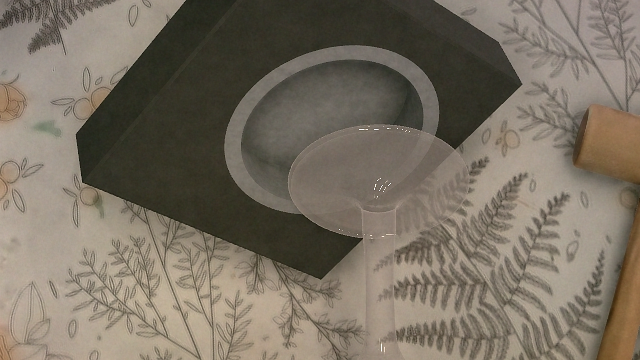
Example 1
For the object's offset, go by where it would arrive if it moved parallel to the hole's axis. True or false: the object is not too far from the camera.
False

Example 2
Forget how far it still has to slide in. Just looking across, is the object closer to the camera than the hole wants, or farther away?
farther away

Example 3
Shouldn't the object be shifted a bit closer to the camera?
Yes

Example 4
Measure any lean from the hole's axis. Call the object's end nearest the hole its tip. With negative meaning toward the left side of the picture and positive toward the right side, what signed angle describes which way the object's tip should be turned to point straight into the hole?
-16°

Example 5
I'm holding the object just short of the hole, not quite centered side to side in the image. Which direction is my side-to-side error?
Rightward.

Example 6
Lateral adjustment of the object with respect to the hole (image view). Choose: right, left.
Left

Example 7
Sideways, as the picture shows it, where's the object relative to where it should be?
Too far right

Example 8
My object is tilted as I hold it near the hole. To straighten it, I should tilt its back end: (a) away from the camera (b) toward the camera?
b

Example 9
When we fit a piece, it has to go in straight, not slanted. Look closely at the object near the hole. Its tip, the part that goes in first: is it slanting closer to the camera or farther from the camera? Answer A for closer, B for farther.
A

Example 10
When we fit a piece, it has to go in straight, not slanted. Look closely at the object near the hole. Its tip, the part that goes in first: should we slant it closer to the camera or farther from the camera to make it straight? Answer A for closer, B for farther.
B
